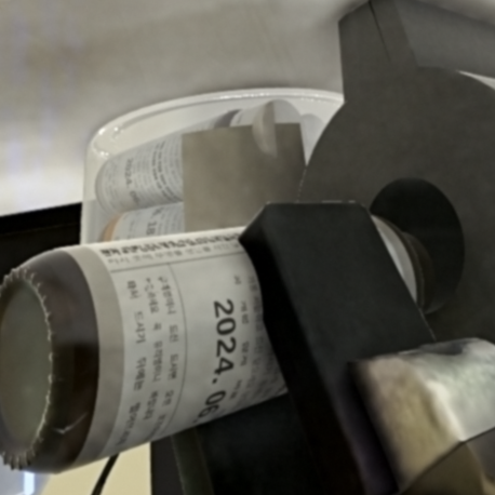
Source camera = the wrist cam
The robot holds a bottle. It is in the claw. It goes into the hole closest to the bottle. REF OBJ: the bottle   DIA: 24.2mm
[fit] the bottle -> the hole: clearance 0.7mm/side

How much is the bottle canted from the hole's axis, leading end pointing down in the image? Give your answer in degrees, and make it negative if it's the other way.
-2
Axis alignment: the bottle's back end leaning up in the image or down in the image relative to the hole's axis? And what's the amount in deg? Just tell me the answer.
down, 2°
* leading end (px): (401, 275)
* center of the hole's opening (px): (410, 243)
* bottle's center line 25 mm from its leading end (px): (305, 297)
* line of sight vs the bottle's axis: 40°
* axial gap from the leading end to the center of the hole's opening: 3.3 mm
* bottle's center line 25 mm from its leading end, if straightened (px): (304, 290)
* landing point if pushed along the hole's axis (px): (412, 273)
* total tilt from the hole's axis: 2°
